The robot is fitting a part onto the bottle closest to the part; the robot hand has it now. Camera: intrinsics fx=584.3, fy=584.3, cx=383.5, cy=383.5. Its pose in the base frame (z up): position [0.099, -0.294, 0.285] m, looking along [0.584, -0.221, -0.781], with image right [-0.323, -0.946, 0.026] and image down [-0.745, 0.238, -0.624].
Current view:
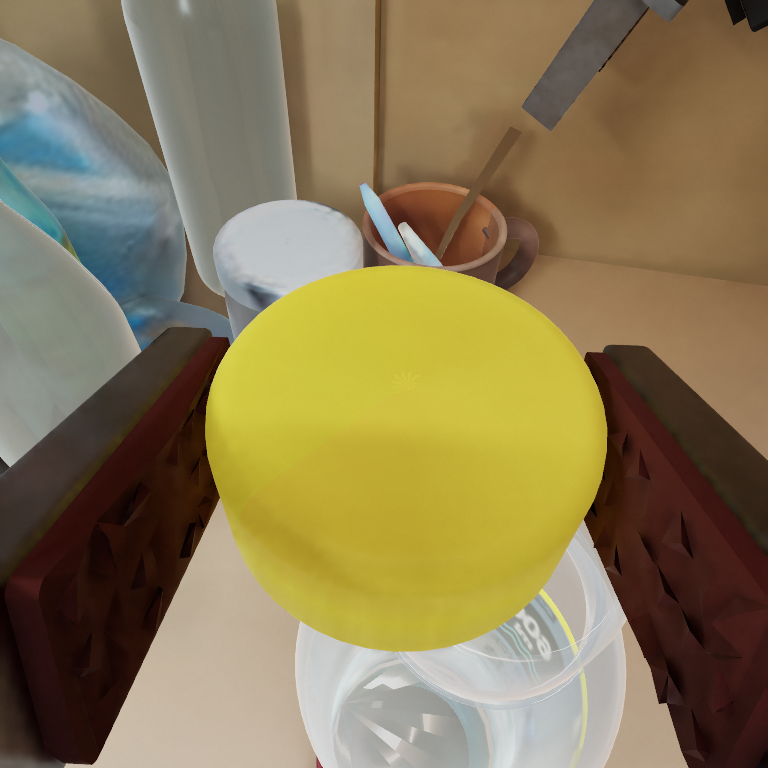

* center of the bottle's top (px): [506, 536]
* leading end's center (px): [399, 475]
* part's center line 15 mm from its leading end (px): [406, 398]
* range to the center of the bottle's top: 8.8 cm
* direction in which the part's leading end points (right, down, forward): [-0.02, 0.63, 0.78]
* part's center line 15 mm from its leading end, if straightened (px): [406, 399]
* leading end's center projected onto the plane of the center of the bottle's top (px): [394, 535]
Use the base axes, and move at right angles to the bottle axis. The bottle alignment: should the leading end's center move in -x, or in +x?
-x
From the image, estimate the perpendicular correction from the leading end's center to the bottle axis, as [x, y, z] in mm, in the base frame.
[-5.2, -15.2, 0.0]
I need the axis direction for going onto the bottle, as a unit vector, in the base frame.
[0.00, 0.00, -1.00]
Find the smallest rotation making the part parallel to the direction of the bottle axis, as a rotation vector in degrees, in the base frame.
[0, -1, 0]
